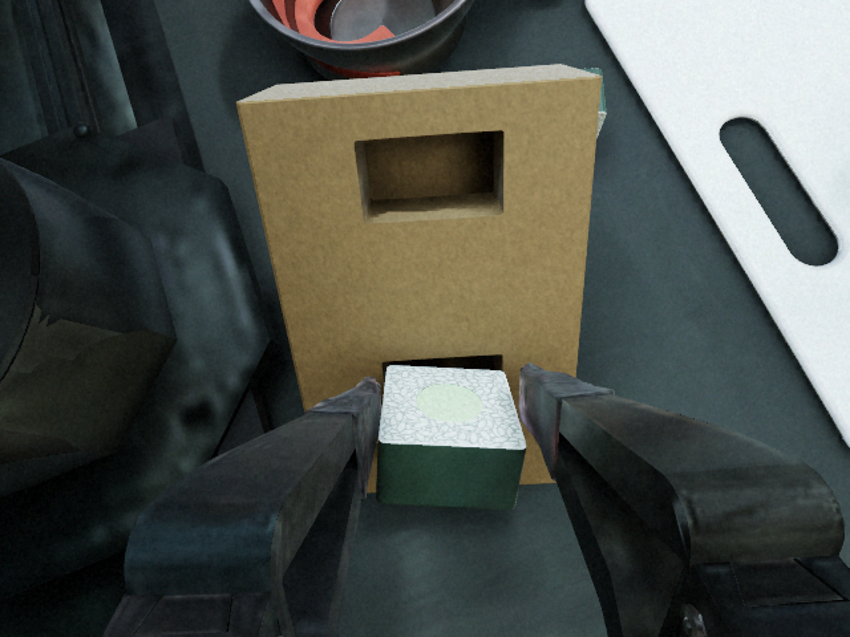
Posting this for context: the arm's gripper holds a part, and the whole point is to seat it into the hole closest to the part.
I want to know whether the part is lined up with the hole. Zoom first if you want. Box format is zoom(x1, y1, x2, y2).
zoom(310, 330, 550, 570)
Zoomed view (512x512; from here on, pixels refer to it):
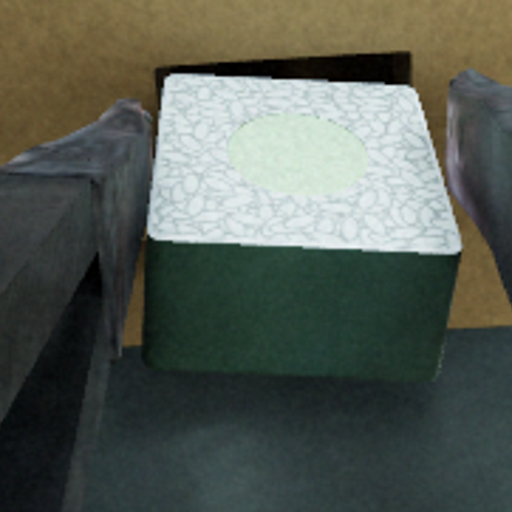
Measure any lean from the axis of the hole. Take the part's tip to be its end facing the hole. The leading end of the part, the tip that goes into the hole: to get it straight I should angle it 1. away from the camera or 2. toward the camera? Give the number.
2
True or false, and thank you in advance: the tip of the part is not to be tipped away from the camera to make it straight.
True
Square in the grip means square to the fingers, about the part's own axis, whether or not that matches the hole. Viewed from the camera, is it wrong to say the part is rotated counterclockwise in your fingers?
Yes
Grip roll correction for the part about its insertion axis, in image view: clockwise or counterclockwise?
counterclockwise
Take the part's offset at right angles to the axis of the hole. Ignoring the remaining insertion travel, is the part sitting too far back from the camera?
Yes.
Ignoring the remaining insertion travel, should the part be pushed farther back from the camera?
No.
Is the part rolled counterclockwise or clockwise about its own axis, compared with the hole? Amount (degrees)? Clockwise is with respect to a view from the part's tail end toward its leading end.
clockwise, 8 degrees
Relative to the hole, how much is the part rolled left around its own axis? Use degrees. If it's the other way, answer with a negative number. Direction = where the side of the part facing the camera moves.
-8
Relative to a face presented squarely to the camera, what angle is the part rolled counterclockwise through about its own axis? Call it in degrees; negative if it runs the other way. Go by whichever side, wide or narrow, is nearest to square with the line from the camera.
-8
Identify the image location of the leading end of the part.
x=284, y=138
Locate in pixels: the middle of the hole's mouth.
x=285, y=119
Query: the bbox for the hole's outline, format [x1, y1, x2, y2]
[153, 50, 411, 184]
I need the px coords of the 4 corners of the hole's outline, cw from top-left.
x=153, y=66, x=411, y=50, x=411, y=170, x=168, y=184
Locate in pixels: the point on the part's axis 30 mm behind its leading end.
x=294, y=274
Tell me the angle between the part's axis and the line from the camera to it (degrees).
34 degrees
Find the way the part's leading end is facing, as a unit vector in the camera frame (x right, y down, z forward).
[-0.01, -0.44, 0.90]
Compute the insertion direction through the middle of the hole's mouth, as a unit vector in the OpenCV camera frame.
[-0.01, -0.48, 0.88]
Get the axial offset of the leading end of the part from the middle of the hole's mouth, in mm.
2.5 mm
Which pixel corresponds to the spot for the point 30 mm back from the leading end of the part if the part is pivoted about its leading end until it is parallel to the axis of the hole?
x=294, y=283
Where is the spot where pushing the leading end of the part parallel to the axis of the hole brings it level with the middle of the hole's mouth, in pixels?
x=284, y=128
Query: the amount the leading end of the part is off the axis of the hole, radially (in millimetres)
1.6 mm
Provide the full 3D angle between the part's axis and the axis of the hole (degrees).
3 degrees
